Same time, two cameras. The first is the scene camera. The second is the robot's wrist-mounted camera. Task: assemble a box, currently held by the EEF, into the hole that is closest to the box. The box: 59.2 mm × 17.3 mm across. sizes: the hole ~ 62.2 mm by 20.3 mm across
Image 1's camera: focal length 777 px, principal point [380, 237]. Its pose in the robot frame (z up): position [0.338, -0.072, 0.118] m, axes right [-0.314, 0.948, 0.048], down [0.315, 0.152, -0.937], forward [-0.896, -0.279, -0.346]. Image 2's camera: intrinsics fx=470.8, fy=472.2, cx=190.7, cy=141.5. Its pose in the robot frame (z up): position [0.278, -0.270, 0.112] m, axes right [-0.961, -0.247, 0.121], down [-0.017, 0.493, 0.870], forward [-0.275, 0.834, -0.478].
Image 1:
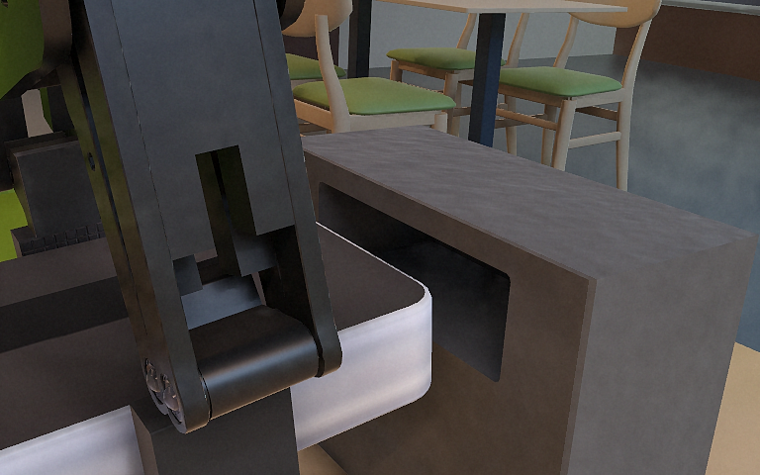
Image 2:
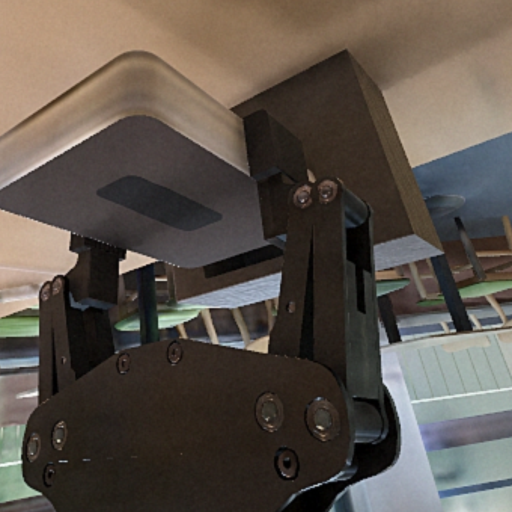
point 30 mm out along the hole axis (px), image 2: [221, 216]
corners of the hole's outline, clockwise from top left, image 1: [318, 180], [511, 276], [499, 384], [317, 264]
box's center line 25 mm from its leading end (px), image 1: [228, 318]
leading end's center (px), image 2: [251, 227]
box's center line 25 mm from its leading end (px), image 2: [210, 207]

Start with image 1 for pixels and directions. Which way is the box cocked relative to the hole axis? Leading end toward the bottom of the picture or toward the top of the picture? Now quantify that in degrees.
4° up

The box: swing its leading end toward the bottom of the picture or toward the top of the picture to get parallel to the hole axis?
down
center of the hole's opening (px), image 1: [397, 269]
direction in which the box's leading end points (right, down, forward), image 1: [0.82, -0.24, 0.51]

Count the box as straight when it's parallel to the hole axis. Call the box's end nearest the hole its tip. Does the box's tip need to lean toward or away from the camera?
It needs to lean away from the camera.

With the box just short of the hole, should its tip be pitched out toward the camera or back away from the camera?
Back away from the camera
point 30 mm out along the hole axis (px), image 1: [259, 299]
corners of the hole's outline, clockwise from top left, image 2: [198, 231], [335, 179], [351, 234], [205, 279]
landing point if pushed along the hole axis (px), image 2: [266, 232]
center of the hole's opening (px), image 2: [266, 232]
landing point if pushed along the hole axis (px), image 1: [397, 269]
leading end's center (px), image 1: [349, 279]
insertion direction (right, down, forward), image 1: [0.83, -0.16, 0.54]
